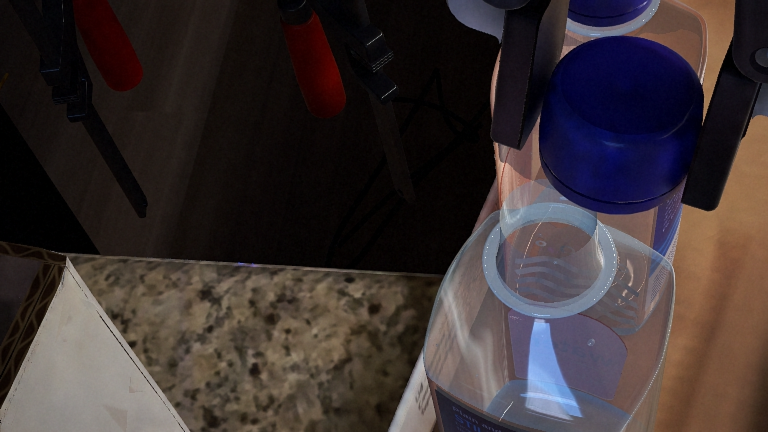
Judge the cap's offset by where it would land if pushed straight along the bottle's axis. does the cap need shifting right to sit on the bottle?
no

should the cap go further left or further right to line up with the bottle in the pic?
further left

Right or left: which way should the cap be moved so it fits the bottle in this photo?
left

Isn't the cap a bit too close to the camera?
Yes

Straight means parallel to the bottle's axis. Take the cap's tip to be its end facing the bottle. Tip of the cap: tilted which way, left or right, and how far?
5° to the left

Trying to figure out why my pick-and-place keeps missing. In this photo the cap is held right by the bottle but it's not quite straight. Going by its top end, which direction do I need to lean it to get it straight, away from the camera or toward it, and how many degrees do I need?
Toward the camera, 4°

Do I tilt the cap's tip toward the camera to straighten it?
No.

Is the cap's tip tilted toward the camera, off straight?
Yes.
